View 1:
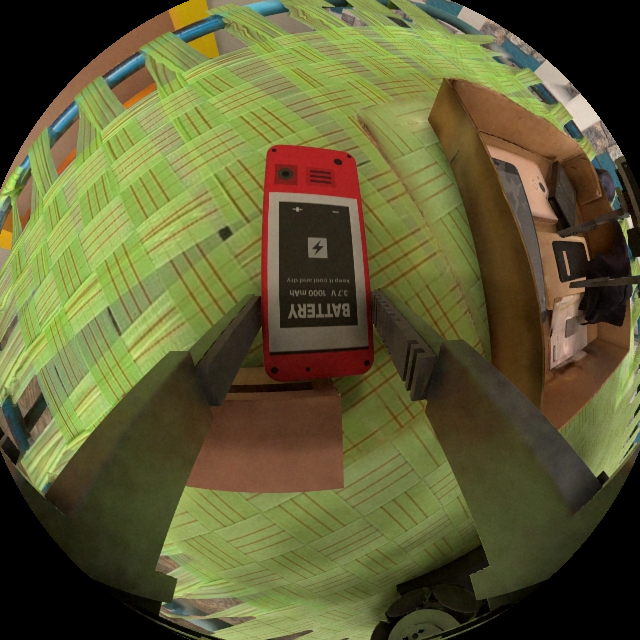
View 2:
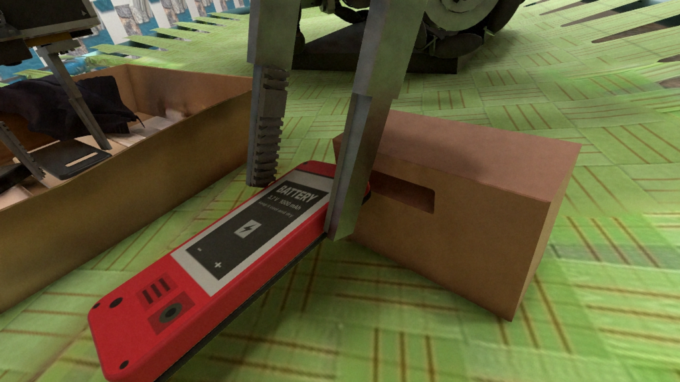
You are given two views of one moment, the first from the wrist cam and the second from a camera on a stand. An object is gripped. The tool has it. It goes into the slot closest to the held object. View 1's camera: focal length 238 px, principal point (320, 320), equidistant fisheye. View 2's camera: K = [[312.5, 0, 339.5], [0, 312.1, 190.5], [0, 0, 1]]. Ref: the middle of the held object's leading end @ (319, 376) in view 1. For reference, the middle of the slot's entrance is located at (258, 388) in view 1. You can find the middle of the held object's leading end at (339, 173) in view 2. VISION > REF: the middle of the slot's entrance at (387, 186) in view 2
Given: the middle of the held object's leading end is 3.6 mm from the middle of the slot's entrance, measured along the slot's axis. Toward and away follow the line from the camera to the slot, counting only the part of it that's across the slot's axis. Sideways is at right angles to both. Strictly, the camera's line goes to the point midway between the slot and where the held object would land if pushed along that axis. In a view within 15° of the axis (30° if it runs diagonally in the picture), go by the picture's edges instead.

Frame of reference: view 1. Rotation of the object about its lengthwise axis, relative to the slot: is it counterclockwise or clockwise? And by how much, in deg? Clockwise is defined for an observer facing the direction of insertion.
counterclockwise, 8.9°

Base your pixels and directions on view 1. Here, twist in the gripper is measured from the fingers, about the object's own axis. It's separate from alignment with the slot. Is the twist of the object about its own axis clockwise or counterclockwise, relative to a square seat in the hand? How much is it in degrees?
counterclockwise, 14.3°

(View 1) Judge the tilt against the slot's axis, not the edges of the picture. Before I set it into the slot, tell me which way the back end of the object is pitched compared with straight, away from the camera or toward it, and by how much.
Away from the camera by 2.7°

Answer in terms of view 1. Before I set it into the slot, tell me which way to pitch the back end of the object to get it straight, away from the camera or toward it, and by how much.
Toward the camera by 2.7°

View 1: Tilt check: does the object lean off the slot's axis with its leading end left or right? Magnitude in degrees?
left, 1.1°

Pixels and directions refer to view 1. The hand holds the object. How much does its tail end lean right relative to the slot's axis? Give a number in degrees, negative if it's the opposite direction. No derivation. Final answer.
1.1
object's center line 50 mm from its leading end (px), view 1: (314, 260)
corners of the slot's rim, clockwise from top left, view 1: (202, 392), (213, 385), (312, 381), (314, 389)
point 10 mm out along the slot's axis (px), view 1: (256, 365)
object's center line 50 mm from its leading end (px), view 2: (260, 234)
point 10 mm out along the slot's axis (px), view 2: (374, 197)
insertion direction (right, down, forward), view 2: [0.66, -0.51, 0.56]
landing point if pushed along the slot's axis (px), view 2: (344, 170)
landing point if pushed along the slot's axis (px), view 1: (320, 385)
